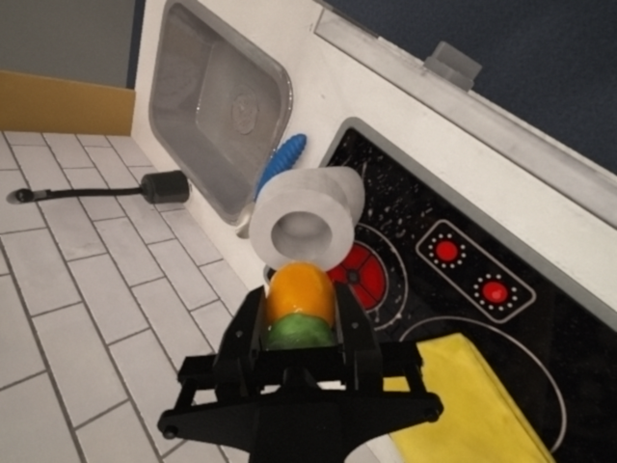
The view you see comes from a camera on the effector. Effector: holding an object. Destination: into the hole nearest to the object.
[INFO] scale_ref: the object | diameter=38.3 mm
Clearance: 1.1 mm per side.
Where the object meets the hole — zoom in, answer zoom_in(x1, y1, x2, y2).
zoom_in(200, 120, 430, 350)
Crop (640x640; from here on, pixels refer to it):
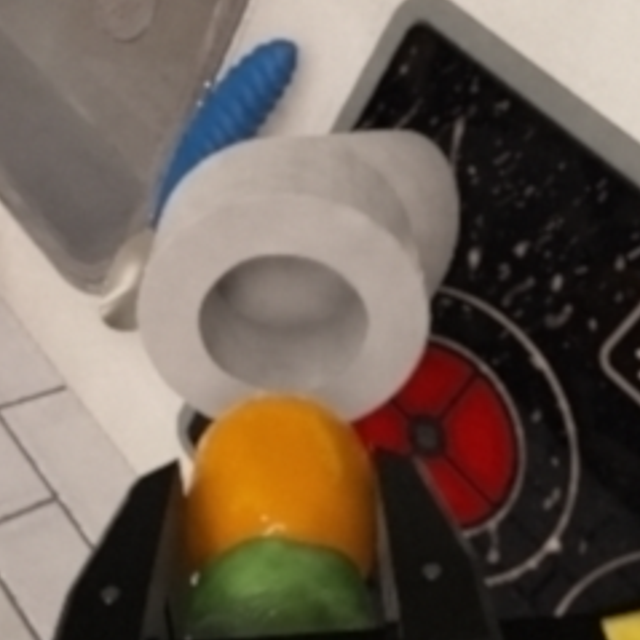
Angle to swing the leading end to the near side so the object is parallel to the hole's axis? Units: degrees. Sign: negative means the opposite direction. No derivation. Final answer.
-8
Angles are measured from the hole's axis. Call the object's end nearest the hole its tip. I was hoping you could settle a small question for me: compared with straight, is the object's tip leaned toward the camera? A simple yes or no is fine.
Yes
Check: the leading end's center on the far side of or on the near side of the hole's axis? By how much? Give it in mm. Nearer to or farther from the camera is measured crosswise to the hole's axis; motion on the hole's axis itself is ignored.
Far side, 10.1 mm
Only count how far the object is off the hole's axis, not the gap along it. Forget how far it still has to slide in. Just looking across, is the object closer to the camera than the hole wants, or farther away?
farther away
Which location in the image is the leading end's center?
(282, 436)
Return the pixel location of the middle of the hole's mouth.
(283, 326)
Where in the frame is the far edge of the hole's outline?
(281, 392)
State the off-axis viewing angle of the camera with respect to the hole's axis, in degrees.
35°
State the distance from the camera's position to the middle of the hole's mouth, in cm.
20.3 cm
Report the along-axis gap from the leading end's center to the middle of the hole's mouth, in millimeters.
27.5 mm
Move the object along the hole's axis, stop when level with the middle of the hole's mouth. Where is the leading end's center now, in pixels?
(285, 360)
